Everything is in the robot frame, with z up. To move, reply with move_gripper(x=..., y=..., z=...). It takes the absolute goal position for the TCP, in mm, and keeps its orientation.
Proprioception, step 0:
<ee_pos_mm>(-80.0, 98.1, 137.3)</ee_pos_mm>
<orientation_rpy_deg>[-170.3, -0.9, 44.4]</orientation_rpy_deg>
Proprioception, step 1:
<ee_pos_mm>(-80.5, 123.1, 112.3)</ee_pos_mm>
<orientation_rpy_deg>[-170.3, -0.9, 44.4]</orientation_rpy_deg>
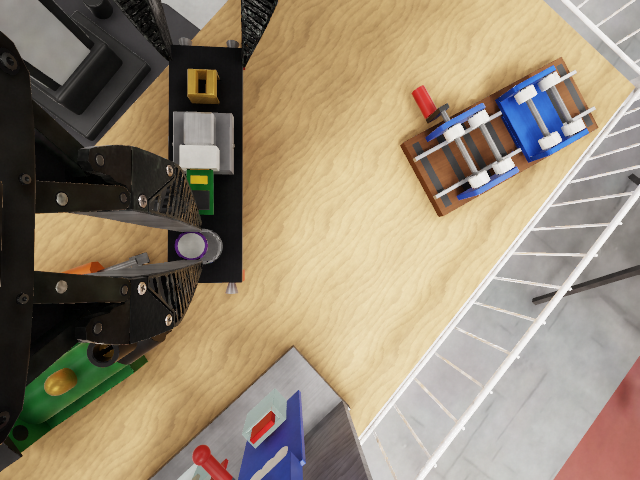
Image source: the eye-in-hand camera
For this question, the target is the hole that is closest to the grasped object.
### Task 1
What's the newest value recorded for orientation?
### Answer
[-170.3, -0.9, 44.4]

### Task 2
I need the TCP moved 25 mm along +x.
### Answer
move_gripper(x=-55.5, y=123.1, z=112.3)

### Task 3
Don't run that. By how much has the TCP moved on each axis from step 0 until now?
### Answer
(-0.5, 25.0, -25.0)
